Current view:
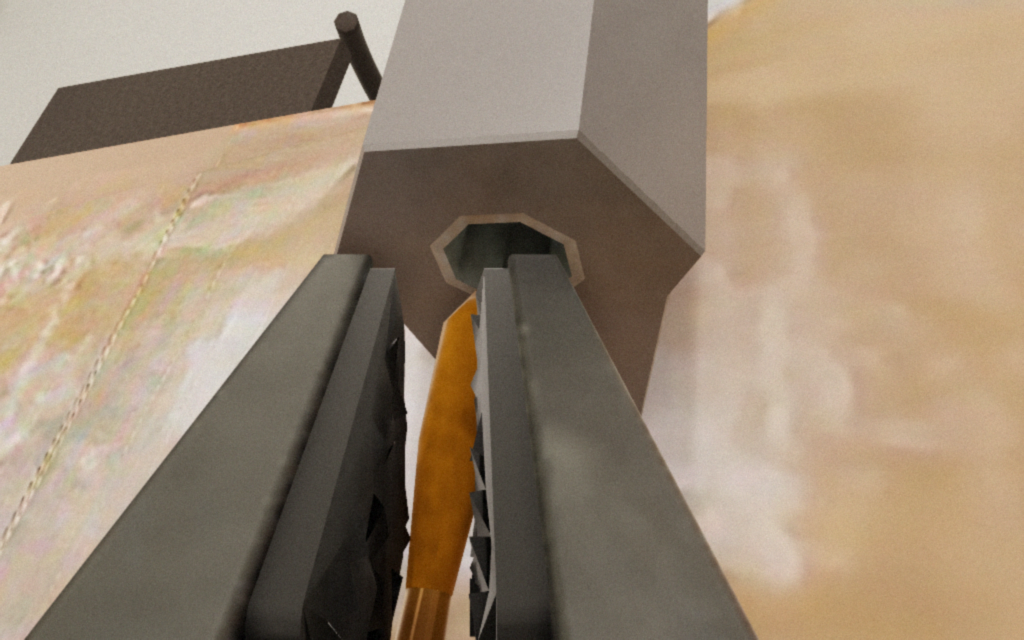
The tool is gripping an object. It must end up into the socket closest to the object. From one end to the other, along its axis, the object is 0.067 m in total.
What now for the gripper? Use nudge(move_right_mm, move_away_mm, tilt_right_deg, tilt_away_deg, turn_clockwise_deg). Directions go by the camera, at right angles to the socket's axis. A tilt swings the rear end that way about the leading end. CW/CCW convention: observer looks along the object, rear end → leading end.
nudge(2.1, -3.6, 0, -7, 0)
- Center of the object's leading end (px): x=482, y=283
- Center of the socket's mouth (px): x=507, y=262
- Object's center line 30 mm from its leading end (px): x=428, y=592
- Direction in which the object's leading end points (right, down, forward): [0.14, -0.89, 0.44]
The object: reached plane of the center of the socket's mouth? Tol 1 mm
Yes
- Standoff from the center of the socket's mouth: 0 mm
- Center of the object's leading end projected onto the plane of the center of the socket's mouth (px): x=483, y=280
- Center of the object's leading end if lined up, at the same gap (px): x=507, y=266
